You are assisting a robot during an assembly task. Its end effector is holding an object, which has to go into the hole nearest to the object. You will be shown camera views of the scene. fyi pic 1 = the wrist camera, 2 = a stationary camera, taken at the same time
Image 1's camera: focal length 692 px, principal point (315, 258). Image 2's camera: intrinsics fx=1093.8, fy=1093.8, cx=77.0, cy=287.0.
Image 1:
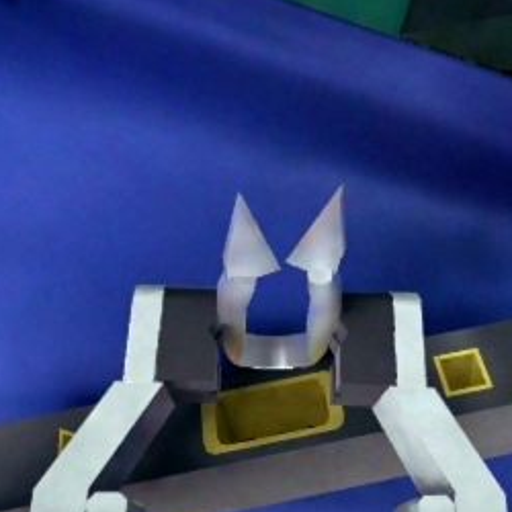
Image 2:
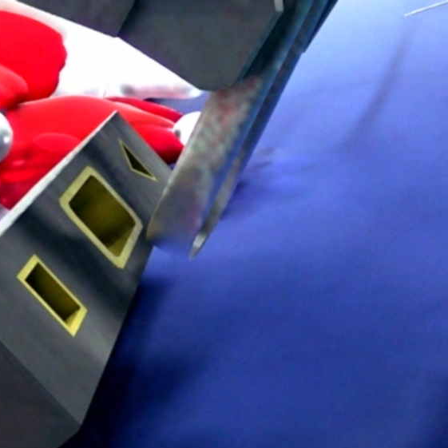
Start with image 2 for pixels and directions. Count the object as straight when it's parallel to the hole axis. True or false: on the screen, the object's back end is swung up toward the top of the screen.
True
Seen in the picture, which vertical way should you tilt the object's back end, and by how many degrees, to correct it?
Down, 22°
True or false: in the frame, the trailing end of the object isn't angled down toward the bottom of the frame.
True
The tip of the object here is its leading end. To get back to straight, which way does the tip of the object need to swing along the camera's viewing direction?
Toward the camera
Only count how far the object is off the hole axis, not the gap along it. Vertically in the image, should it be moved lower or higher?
Higher
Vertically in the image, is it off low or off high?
Low
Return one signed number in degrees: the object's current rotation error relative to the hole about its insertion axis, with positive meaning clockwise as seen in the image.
9
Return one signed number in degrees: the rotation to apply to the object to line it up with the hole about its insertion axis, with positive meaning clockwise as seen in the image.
-9
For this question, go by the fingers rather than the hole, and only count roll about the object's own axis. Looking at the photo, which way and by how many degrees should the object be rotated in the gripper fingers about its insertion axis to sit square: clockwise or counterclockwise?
clockwise, 2°
